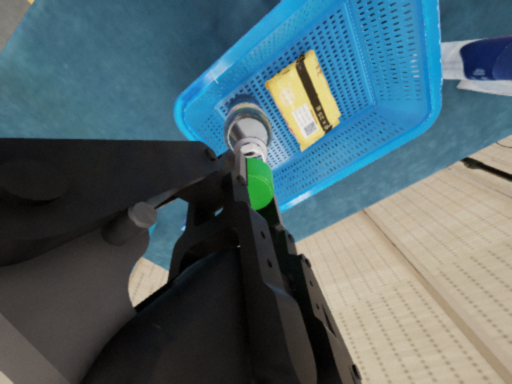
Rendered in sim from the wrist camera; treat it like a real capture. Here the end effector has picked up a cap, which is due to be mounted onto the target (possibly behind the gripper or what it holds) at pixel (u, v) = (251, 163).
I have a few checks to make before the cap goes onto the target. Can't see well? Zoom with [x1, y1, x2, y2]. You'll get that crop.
[210, 120, 310, 220]
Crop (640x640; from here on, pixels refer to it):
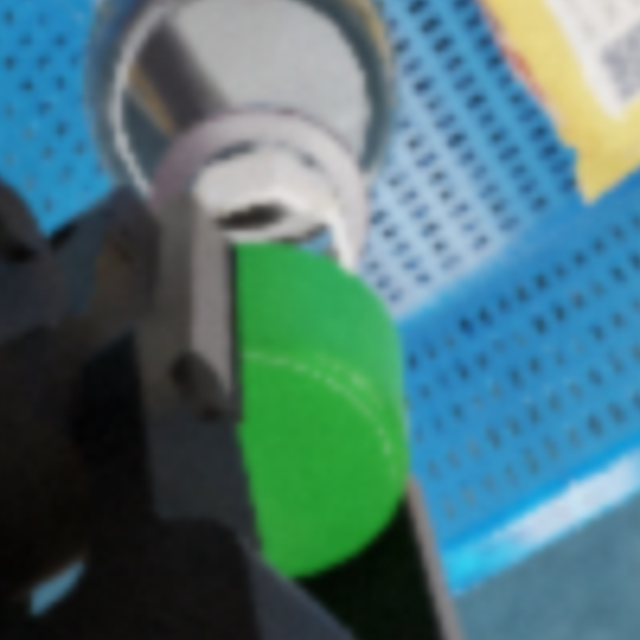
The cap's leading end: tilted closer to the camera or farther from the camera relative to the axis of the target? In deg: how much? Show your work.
If it were straight, the cap would be seen about 30° from end-on
It's seen about 34° from end-on
Its rear end leans 34 - 30 = 4° farther from the camera, so its leading end points closer to the camera
=> 4° closer
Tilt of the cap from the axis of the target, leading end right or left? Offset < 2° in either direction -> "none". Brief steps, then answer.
Leading end at (263, 366)
10 mm back along its center line: (258, 420)
If it were straight, that would be at (269, 414)
The difference has a component of 11.4 px left
At about 9.64 px/mm, that's 11.4 / 9.64 = 1.2 mm
Its rear end leans asin(1.2 / 10) = 7° that way, so its leading end points right
=> Right
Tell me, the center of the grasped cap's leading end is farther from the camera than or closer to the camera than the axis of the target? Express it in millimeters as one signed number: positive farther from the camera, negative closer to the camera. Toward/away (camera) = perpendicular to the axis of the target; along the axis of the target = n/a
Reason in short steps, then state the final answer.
Leading end at (263, 366), target at (267, 275)
Gap along the axis ≈ 34.1 mm
Pushed straight on, it lands at (249, 241)
Its miss has a component of 35.9 px closer to the camera
Scale that way ≈ 6.79 px/mm
Offset = 35.9 / 6.79 = 5.3 mm
=> -5.3
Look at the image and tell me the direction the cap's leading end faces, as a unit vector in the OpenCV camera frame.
[0.03, -0.62, 0.78]
